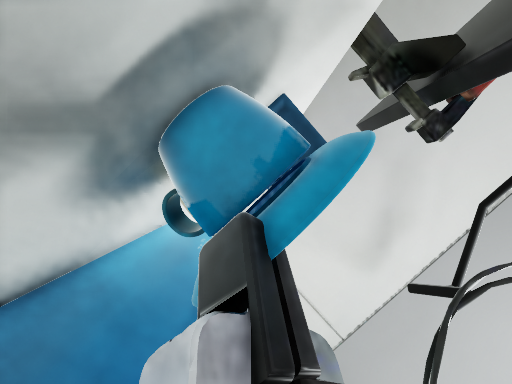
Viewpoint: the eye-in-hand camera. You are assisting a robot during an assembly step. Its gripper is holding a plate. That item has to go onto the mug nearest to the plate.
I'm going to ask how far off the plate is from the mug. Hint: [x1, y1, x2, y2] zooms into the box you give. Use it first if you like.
[150, 100, 380, 330]
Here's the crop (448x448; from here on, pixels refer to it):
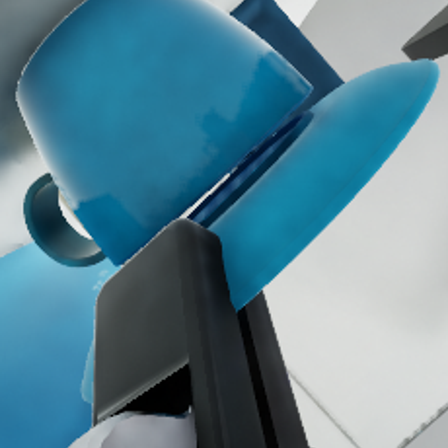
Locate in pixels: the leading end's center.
(220, 191)
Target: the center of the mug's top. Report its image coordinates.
(214, 177)
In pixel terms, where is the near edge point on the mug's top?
(219, 181)
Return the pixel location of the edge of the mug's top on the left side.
(118, 264)
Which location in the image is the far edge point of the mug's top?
(211, 174)
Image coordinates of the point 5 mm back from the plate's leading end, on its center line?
(235, 206)
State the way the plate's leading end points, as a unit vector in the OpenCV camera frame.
[-0.69, -0.72, -0.02]
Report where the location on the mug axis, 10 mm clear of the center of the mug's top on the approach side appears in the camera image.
(243, 209)
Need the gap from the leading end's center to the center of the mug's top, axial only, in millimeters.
3
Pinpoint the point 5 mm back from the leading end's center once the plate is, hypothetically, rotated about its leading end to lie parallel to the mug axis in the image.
(235, 207)
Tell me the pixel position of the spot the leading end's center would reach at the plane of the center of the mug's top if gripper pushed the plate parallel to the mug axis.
(210, 180)
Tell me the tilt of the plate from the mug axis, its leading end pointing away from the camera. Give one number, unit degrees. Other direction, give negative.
1
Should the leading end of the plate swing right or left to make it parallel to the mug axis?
Right
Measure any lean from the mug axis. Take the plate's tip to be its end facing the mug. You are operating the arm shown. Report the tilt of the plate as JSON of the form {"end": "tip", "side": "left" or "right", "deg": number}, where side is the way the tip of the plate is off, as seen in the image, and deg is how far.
{"end": "tip", "side": "left", "deg": 2}
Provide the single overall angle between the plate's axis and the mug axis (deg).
2
